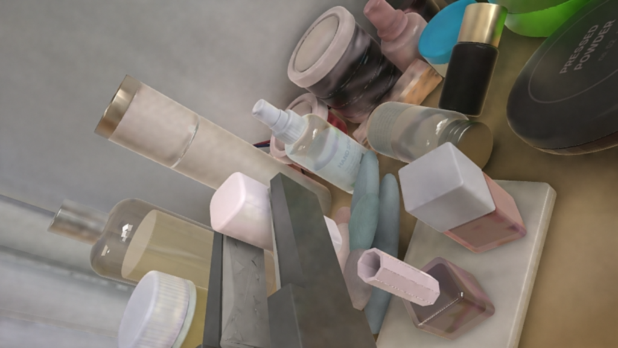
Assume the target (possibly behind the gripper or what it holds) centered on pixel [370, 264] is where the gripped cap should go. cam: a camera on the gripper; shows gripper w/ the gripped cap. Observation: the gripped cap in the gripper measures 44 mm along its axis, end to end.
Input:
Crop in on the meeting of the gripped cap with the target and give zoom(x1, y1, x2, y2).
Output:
zoom(240, 88, 500, 348)
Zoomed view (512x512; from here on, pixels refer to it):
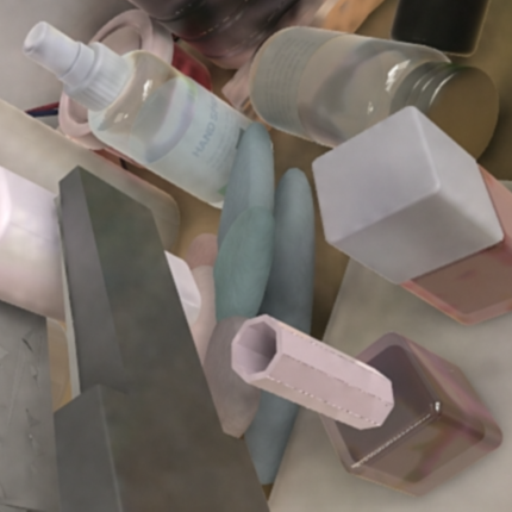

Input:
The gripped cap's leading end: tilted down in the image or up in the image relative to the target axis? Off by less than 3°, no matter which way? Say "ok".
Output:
ok

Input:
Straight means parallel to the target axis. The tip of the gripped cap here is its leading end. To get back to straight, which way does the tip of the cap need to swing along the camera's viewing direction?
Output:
Toward the camera

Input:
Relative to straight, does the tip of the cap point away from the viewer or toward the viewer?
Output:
away
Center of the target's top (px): [256, 347]
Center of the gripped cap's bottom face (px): [164, 306]
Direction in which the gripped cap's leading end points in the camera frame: [0.69, 0.41, 0.59]
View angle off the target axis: 44°
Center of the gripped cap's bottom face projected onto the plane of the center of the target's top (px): [258, 348]
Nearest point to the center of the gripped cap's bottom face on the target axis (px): [162, 305]
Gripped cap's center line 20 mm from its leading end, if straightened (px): [79, 267]
